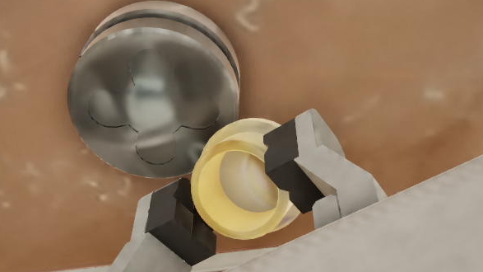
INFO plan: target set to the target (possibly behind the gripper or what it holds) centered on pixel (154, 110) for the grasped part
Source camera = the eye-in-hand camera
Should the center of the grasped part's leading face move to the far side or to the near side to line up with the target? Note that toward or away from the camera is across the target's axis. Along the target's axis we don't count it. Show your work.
Leading end at [256, 174], target at [154, 110]
Gap along the axis ≈ 11.1 mm
Pushed straight on, it lands at [255, 154]
Its miss has a component of 34.6 px to the far side
Scale that way ≈ 2.87 px/mm
Offset = 34.6 / 2.87 = 12.1 mm
Answer: near side
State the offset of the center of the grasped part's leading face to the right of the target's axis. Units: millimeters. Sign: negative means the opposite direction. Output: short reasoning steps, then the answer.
Leading end at [256, 174], target at [154, 110]
Gap along the axis ≈ 11.1 mm
Pushed straight on, it lands at [255, 154]
Its miss has a component of 105.1 px right
Scale that way ≈ 3.33 px/mm
Offset = 105.1 / 3.33 = 31.6 mm
Answer: 31.6
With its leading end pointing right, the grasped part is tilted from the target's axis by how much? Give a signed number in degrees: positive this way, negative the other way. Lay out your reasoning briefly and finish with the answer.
Leading end at [256, 174]
10 mm back along its center line: [246, 183]
If it were straight, that would be at [257, 194]
The difference has a component of 12.4 px left
At about 3.58 px/mm, that's 12.4 / 3.58 = 3.5 mm
Its rear end leans asin(3.5 / 10) = 20° that way, so its leading end points right
Answer: 20
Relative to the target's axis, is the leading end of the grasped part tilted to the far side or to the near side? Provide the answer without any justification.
far side
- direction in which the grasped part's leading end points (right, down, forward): [0.24, -0.19, 0.95]
